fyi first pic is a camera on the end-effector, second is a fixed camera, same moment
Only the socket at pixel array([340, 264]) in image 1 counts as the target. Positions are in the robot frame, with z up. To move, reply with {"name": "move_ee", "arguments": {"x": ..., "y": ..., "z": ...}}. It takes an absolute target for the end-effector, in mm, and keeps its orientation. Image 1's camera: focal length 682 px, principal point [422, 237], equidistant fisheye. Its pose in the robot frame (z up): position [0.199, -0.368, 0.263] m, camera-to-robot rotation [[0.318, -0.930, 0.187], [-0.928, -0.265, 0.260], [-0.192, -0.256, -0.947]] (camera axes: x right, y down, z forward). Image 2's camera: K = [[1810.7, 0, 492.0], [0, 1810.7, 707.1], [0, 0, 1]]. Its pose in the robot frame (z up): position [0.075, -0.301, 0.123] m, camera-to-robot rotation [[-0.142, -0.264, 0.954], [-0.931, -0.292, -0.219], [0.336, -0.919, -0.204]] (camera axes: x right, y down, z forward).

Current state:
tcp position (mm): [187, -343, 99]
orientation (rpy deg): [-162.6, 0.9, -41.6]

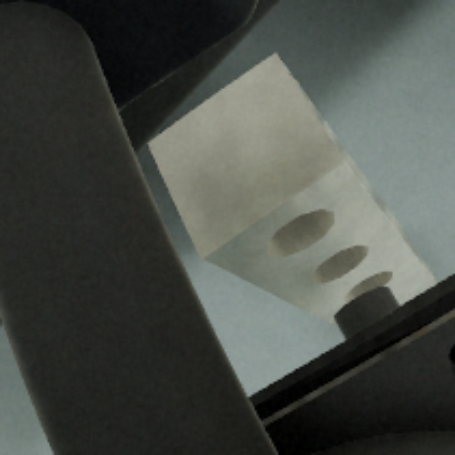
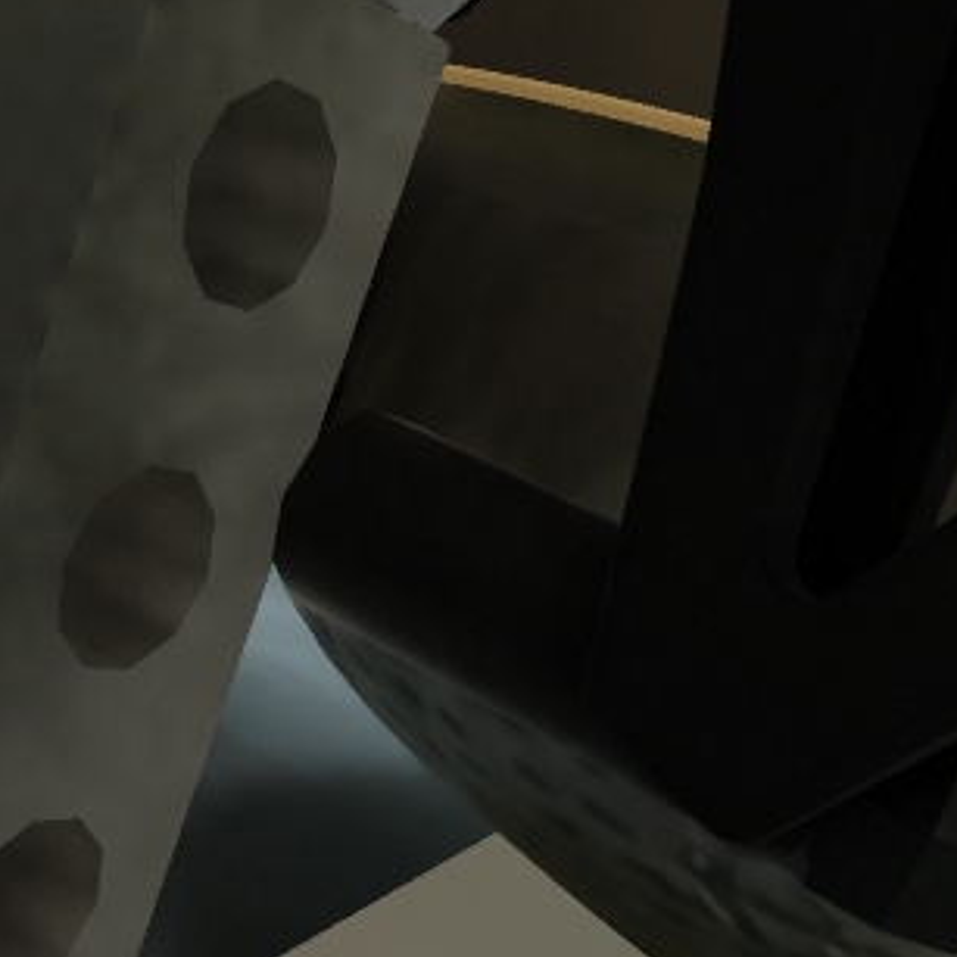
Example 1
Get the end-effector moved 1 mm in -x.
{"name": "move_ee", "arguments": {"x": 186, "y": -343, "z": 99}}

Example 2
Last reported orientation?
[-162.6, 0.9, -41.6]
